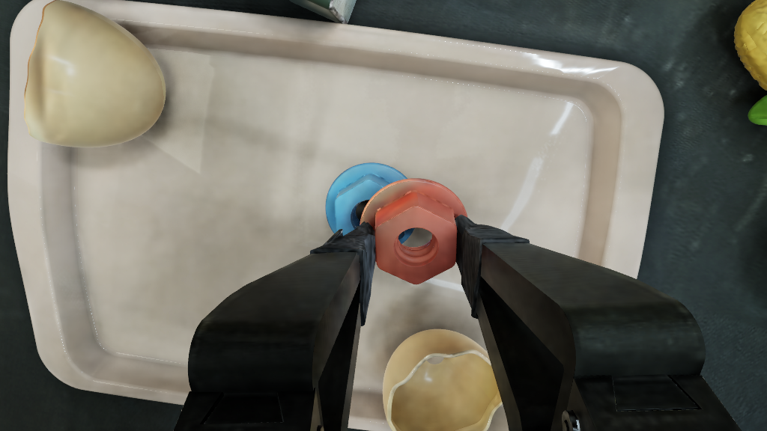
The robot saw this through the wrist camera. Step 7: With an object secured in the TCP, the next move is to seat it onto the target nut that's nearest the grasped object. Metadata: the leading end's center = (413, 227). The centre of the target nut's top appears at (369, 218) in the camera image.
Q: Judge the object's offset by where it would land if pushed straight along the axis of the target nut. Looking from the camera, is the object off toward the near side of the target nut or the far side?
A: Near side
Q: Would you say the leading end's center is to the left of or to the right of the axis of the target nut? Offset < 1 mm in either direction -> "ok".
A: right
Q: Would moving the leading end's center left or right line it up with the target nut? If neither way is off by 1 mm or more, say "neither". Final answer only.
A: left
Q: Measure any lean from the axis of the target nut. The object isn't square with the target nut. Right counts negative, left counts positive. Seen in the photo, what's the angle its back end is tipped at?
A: -4°
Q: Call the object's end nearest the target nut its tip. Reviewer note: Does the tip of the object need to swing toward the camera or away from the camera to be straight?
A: The tip needs to swing 10° away from the camera.
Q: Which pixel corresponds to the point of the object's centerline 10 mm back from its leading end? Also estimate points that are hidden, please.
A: (415, 242)
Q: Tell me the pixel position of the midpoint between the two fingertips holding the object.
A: (413, 231)
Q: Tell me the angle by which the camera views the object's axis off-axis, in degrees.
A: 27 deg
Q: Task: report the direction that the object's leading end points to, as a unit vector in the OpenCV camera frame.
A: [0.00, -0.43, 0.90]
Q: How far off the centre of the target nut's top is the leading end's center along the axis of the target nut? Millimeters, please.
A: 10 mm
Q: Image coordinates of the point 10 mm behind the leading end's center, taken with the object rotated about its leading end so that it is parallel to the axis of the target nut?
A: (414, 237)
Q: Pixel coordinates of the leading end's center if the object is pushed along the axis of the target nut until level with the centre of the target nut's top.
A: (413, 218)
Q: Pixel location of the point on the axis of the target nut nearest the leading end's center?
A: (367, 227)
